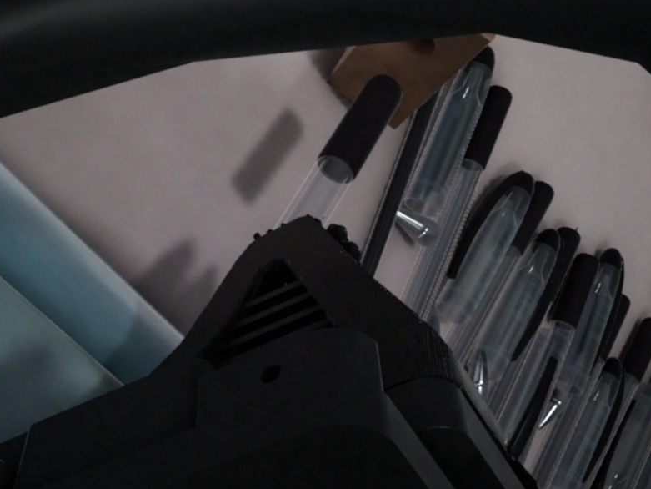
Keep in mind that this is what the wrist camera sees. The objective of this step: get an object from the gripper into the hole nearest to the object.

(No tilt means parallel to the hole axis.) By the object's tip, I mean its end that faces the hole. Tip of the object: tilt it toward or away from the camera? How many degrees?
Toward, 8.8°
